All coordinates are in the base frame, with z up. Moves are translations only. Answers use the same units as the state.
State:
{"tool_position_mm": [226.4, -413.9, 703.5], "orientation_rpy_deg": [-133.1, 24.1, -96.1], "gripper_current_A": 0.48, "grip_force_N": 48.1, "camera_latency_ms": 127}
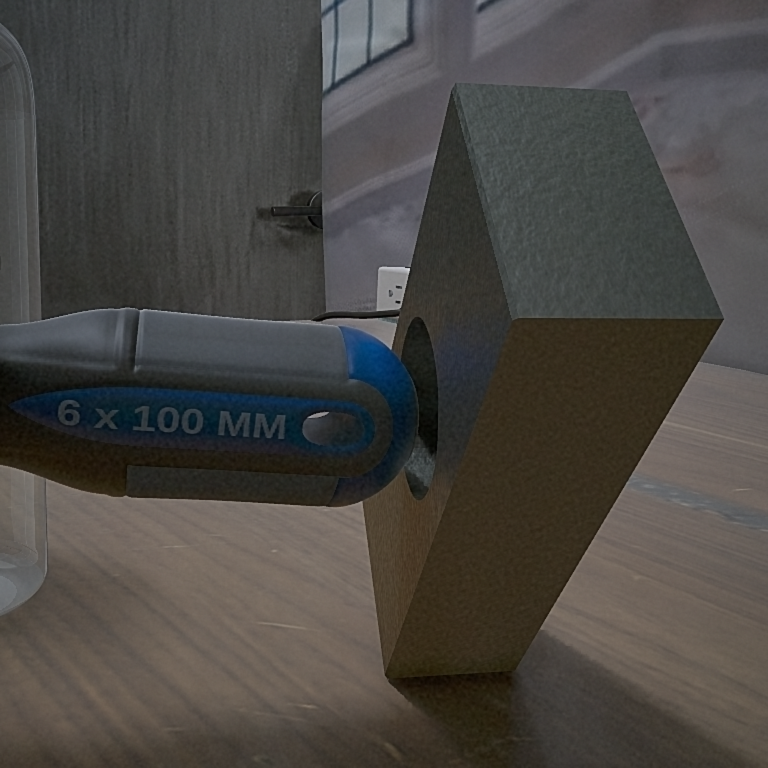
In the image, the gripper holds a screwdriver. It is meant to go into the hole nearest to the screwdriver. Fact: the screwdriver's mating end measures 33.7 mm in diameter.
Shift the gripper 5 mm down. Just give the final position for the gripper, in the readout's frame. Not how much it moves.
[226.4, -413.9, 698.5]
